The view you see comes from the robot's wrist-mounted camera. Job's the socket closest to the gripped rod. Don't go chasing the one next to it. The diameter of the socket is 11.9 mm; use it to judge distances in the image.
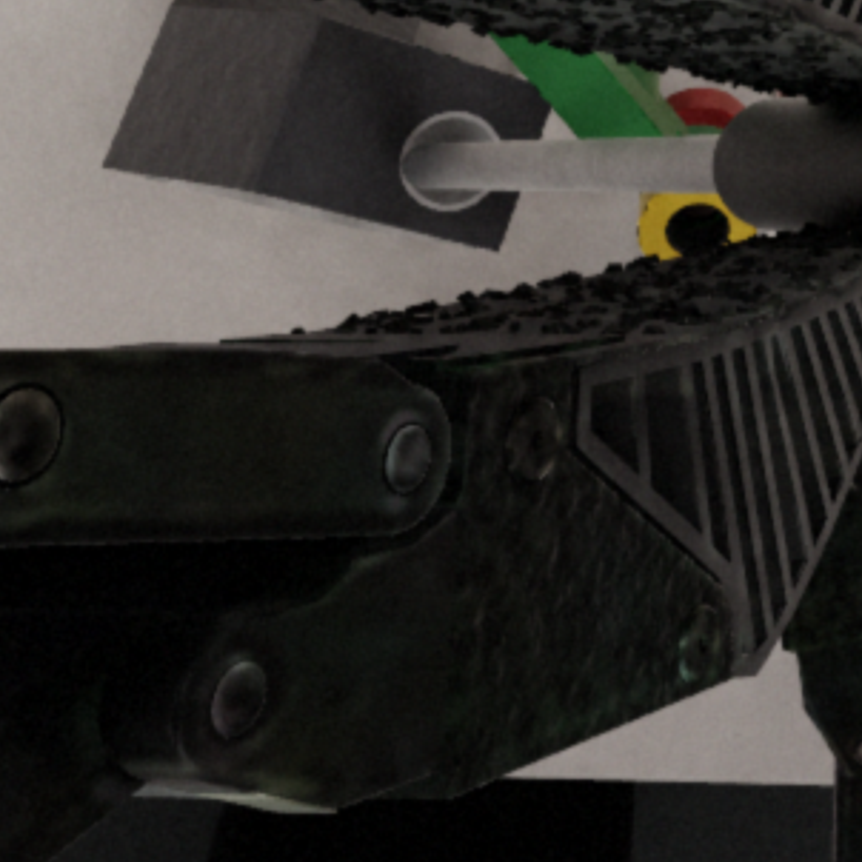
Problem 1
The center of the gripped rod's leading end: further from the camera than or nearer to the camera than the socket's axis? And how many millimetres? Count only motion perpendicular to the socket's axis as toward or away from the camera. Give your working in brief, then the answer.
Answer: Leading end at [414, 166], socket at [452, 161]
Gap along the axis ≈ 0.9 mm
Pushed straight in, it lands at [411, 165]
Its miss has a component of 39.3 px nearer to the camera
Scale that way ≈ 7.6 px/mm
Offset = 39.3 / 7.6 = 5.2 mm
So: nearer, 5.2 mm
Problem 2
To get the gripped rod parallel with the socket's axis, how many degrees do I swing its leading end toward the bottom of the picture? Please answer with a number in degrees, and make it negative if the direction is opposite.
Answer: -3
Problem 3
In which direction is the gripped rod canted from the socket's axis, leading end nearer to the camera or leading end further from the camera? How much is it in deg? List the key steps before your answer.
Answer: Leading end at [414, 166]
50 mm back along its center line: [550, 165]
If it were straight, that would be at [618, 193]
The difference has a component of 68.7 px nearer to the camera
At about 8.13 px/mm, that's 68.7 / 8.13 = 8.5 mm
Its back end leans asin(8.5 / 50) = 10° that way, so its leading end points further from the camera
So: further, 10°
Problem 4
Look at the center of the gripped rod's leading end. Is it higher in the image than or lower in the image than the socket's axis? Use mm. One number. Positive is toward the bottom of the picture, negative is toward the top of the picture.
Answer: 1.3
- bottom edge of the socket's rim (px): [442, 204]
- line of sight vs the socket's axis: 26°
